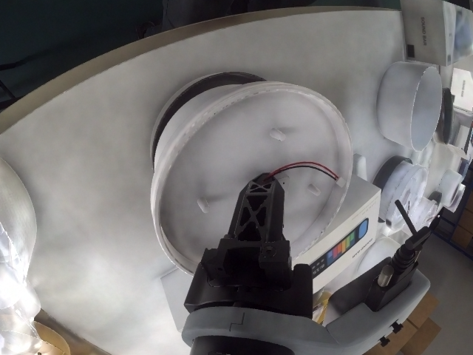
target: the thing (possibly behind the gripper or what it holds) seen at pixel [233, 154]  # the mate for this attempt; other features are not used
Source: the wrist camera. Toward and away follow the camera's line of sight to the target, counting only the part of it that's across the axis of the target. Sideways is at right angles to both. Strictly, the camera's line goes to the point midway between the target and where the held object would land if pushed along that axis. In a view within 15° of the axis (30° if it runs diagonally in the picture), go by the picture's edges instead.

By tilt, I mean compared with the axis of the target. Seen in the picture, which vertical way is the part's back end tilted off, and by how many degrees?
Down, 3°

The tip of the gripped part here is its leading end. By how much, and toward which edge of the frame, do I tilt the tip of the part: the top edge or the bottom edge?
3° toward the bottom edge

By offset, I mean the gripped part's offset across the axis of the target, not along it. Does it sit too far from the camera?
No.

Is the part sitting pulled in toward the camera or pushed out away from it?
Pulled in toward the camera, 9.1 mm.

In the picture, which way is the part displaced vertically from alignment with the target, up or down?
Down
